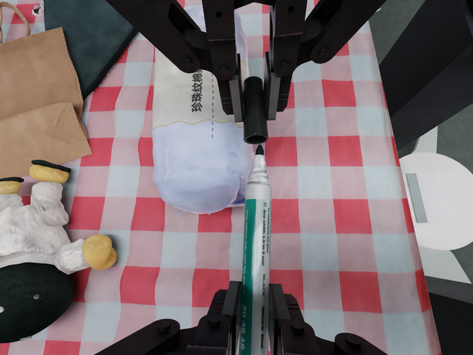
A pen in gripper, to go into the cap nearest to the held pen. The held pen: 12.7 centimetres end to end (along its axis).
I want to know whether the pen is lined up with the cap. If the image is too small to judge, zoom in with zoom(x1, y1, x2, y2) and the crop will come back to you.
zoom(230, 110, 330, 210)
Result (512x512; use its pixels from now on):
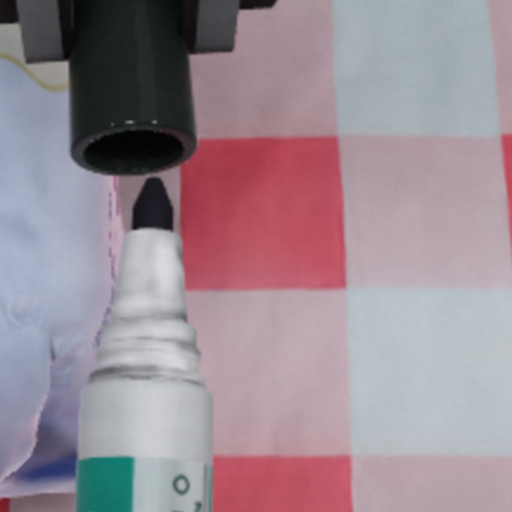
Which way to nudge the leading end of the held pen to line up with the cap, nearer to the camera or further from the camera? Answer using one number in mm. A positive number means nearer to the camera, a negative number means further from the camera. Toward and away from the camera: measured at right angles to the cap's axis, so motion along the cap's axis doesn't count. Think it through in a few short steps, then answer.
Leading end at (154, 178), cap at (133, 152)
Gap along the axis ≈ 5.5 mm
Pushed straight in, it lands at (151, 137)
Its miss has a component of 13.5 px nearer to the camera
Scale that way ≈ 3.27 px/mm
Offset = 13.5 / 3.27 = 4.1 mm
Answer: -4.1
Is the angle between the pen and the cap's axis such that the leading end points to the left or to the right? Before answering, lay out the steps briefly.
Leading end at (154, 178)
30 mm back along its center line: (146, 419)
If it were straight, that would be at (168, 417)
The difference has a component of 22.8 px to the left
At about 8.57 px/mm, that's 22.8 / 8.57 = 2.7 mm
Its rear end leans asin(2.7 / 30) = 5° that way, so its leading end points to the right
Answer: right
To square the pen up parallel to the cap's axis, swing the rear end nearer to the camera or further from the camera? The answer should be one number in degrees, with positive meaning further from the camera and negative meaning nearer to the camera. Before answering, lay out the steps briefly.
Leading end at (154, 178)
30 mm back along its center line: (146, 419)
If it were straight, that would be at (168, 417)
The difference has a component of 1.9 px further from the camera
At about 1.72 px/mm, that's 1.9 / 1.72 = 1.1 mm
Its rear end leans asin(1.1 / 30) = 2° that way, so its leading end points nearer to the camera
Answer: -2
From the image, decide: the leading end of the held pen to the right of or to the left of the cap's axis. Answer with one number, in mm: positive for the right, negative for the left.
2.3
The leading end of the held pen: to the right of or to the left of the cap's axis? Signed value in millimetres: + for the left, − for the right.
-2.3
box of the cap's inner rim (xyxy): [84, 130, 183, 171]
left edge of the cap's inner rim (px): (83, 155)
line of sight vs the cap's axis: 66°
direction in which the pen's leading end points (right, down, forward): [0.05, -0.97, 0.22]
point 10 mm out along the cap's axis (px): (138, 225)
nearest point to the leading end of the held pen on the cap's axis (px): (136, 192)
